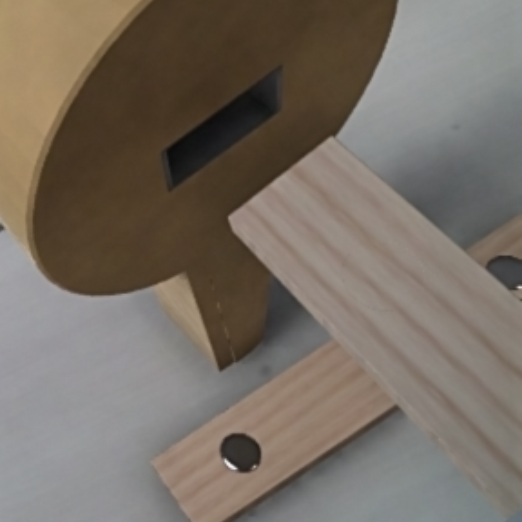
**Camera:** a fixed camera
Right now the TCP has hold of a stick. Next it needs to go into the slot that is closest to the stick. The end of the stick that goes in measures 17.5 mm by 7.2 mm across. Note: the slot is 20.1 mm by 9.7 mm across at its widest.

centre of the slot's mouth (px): (223, 130)
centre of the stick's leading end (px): (279, 184)
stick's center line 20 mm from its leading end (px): (397, 297)
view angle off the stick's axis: 76°
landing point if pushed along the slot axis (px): (222, 139)
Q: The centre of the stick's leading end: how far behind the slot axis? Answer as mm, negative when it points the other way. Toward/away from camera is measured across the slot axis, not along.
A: 2
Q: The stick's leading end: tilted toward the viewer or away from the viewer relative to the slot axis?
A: toward
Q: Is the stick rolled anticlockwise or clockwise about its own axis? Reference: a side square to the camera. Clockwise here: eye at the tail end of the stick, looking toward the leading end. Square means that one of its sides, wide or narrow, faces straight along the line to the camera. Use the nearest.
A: clockwise
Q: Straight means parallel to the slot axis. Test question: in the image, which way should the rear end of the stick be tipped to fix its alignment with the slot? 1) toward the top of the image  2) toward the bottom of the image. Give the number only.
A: 1
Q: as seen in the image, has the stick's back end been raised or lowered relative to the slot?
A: it's been lowered.
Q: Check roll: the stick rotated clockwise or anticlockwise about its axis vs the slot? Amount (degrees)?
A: 12° anticlockwise
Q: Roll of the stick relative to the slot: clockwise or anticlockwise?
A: anticlockwise
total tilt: 10°
